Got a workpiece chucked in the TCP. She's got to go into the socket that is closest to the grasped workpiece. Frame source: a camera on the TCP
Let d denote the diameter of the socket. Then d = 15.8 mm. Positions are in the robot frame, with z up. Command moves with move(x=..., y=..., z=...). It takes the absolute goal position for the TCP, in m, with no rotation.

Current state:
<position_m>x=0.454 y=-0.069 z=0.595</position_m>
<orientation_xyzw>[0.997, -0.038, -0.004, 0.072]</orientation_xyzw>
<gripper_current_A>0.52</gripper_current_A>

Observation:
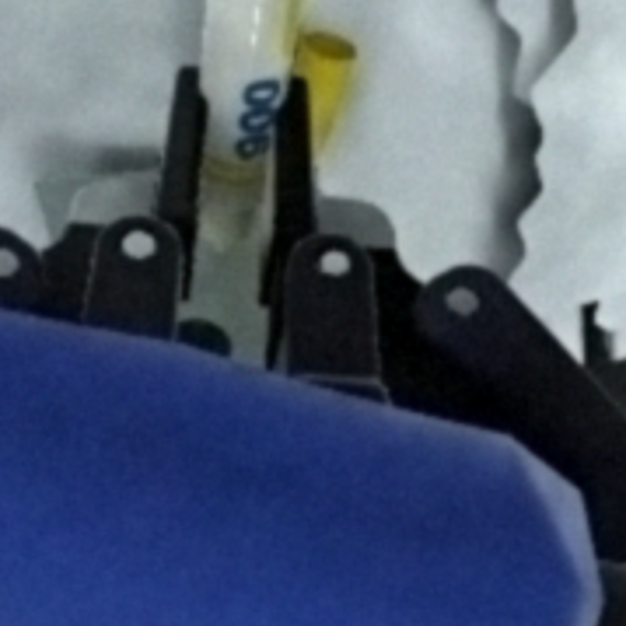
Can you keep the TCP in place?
move(x=0.454, y=-0.069, z=0.595)
